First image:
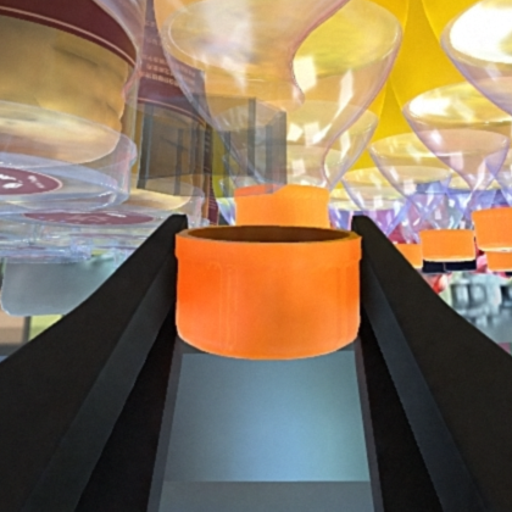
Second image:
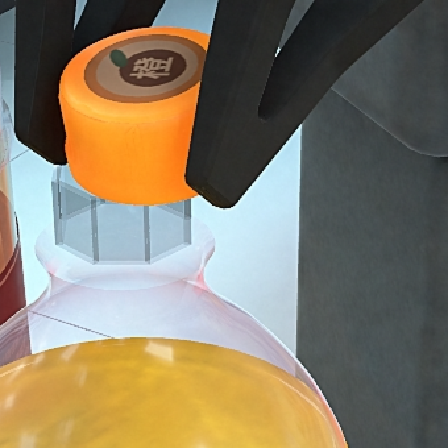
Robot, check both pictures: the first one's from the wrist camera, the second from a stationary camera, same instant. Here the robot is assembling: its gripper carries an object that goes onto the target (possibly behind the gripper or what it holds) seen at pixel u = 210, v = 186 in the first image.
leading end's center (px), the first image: (268, 233)
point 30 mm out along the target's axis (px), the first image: (202, 387)
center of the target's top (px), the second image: (122, 168)
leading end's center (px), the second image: (159, 149)
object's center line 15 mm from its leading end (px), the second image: (147, 75)
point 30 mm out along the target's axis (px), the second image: (116, 7)
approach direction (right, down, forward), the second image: [0.00, 0.84, 0.55]
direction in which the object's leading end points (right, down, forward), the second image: [0.10, 0.74, 0.67]
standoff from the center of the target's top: 7.3 mm
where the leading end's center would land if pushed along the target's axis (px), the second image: (160, 188)
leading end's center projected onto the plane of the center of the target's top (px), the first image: (269, 189)
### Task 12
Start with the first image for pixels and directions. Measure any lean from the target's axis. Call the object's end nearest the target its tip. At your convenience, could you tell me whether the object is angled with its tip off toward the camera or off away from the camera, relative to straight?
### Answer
Toward
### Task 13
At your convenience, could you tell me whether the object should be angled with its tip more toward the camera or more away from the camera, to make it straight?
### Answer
Away
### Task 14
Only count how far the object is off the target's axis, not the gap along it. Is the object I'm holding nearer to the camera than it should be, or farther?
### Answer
It's farther than it should be.
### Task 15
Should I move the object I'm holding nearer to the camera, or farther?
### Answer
I should move it nearer.
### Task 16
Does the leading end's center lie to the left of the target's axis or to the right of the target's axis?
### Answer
right
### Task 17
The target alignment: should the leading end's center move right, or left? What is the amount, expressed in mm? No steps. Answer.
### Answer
left, 10.1 mm
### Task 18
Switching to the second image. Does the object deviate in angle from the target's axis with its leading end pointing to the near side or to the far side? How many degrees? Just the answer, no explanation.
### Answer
far side, 8 deg
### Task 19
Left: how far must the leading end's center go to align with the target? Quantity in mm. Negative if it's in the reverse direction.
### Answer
6.6
